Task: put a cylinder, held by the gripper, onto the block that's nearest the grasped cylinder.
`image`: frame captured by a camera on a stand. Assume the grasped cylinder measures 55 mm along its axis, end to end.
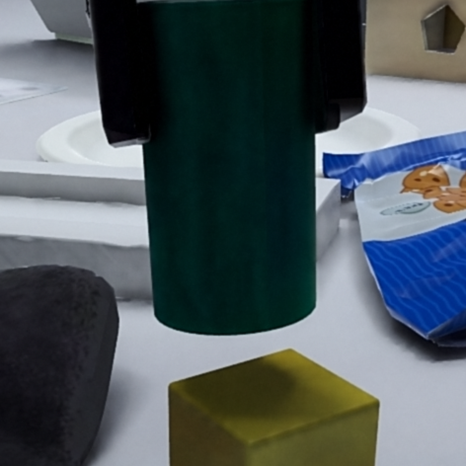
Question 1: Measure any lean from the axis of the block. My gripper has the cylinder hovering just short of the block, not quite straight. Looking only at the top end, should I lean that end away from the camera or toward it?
Toward the camera.
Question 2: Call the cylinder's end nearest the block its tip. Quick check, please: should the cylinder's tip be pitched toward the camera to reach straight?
No
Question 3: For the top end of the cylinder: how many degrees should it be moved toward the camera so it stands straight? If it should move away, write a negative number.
+4°
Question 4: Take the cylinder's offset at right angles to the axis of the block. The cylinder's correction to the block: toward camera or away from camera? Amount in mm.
Toward camera, 6.6 mm.
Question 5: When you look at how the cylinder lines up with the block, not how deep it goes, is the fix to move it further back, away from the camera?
No
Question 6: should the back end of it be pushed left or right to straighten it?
right
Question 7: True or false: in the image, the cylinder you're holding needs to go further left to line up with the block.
False
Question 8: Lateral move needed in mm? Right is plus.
6.8 mm
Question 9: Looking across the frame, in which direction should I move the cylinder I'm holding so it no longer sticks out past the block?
To the right.
